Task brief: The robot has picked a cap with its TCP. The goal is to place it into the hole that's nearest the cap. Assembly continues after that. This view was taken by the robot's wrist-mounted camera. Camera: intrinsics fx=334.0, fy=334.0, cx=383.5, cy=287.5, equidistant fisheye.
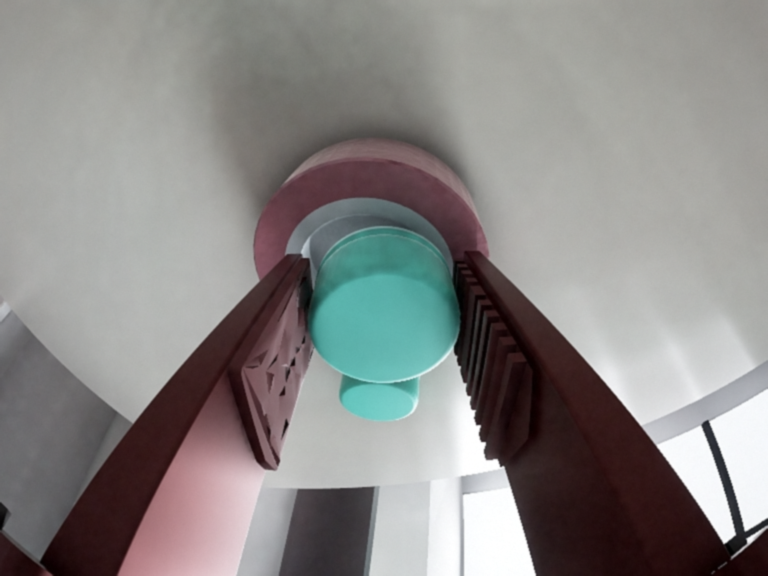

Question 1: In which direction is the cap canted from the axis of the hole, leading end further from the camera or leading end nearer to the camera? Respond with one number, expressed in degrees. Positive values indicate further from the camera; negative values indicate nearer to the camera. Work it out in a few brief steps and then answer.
If it were straight, the cap would be seen about 40° from end-on
It's seen about 33° from end-on
Its back end leans 40 - 33 = 7° nearer to the camera, so its leading end points further from the camera
Final answer: +7

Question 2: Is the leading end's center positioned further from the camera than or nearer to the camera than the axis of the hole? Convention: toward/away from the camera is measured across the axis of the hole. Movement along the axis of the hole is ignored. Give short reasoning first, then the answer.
Leading end at (383, 288), hole at (367, 277)
Gap along the axis ≈ 4.5 mm
Pushed straight in, it lands at (385, 277)
Its miss has a component of 2.2 px nearer to the camera
Scale that way ≈ 3.08 px/mm
Offset = 2.2 / 3.08 = 0.7 mm
Final answer: nearer

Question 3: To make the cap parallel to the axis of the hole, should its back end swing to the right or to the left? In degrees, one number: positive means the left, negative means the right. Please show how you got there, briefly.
Leading end at (383, 288)
10 mm back along its center line: (384, 313)
If it were straight, that would be at (380, 317)
The difference has a component of 3.2 px to the right
At about 4.5 px/mm, that's 3.2 / 4.5 = 0.7 mm
Its back end leans asin(0.7 / 10) = 4° that way, so its leading end points to the left
Final answer: +4
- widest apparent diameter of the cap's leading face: 134 px
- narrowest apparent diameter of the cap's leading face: 113 px
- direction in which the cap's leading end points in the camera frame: [-0.01, -0.55, 0.84]
